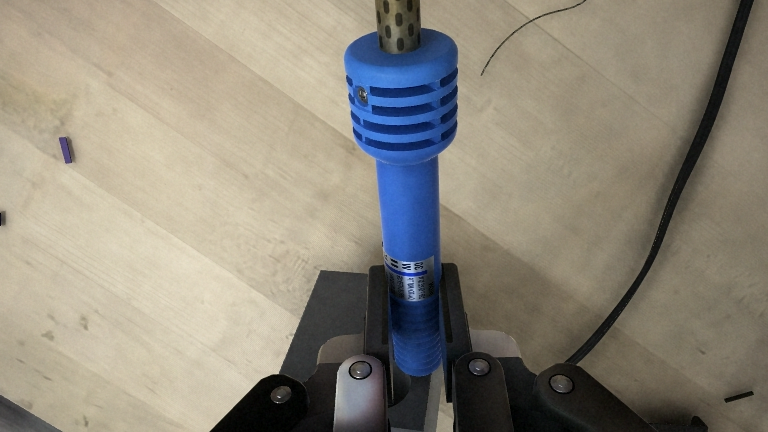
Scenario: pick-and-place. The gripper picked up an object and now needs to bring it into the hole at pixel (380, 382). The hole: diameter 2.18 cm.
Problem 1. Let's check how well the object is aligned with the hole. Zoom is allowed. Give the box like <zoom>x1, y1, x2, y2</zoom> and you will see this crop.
<zoom>260, 200, 480, 420</zoom>
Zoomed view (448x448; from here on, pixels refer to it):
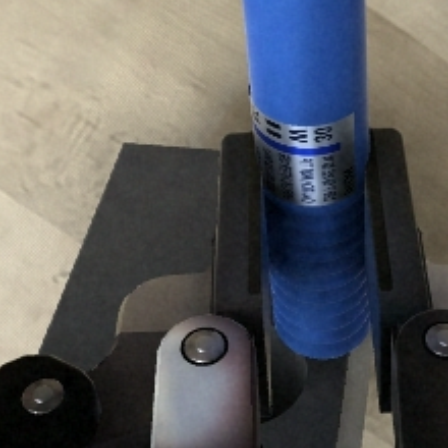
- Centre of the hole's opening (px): (245, 371)
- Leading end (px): (322, 318)
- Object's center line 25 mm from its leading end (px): (317, 220)
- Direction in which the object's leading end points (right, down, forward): [0.08, 0.78, 0.62]
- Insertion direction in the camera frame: [0.07, 0.80, 0.60]
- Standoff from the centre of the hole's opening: 11.3 mm
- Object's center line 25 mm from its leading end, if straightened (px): (318, 216)
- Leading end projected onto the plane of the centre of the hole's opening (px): (324, 360)
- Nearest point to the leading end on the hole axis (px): (240, 330)

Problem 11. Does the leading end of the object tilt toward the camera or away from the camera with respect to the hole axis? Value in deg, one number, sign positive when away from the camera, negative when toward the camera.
1.7

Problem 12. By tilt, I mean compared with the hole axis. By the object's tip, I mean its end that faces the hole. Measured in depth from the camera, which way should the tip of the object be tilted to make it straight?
Toward the camera

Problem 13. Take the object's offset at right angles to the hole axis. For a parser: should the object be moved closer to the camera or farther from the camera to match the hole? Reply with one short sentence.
It should be moved closer to the camera.

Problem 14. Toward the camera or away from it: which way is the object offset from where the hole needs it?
Away
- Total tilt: 1.8 degrees
